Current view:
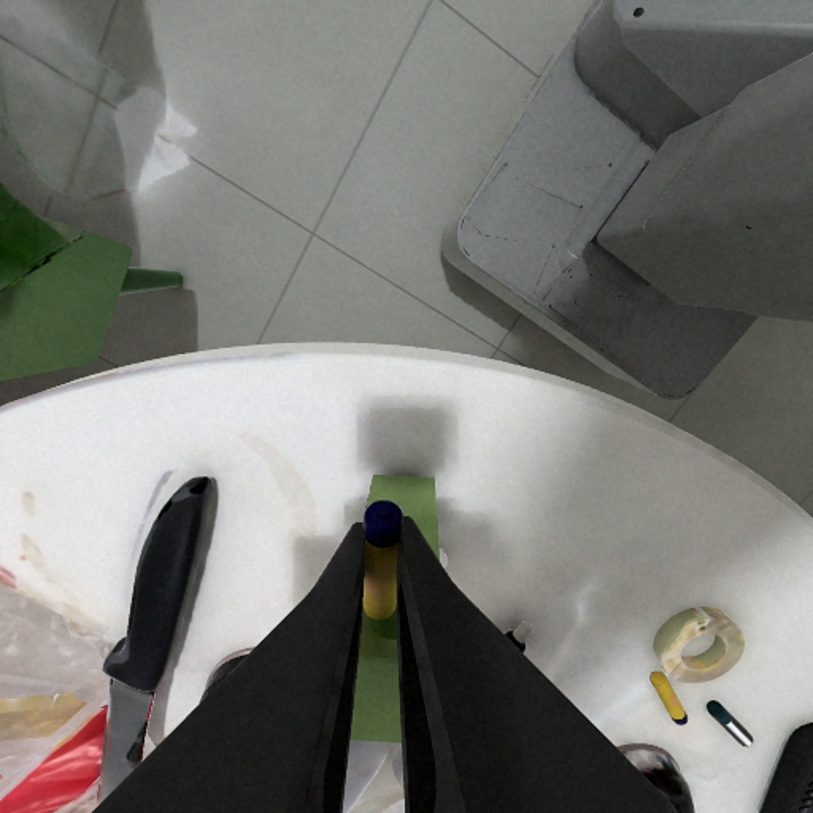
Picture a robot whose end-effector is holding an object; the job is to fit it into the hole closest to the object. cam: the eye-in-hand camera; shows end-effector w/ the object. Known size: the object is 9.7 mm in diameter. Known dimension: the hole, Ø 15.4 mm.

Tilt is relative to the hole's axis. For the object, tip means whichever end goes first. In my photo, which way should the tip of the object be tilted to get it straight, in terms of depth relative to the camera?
Toward the camera

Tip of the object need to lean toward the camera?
Yes

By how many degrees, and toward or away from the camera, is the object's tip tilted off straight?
17.9 degrees, away from the camera.

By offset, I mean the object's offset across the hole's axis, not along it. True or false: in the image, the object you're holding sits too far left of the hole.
True

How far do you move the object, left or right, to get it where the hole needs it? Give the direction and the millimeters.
4 mm right

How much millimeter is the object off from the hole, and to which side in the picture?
4 mm to the left
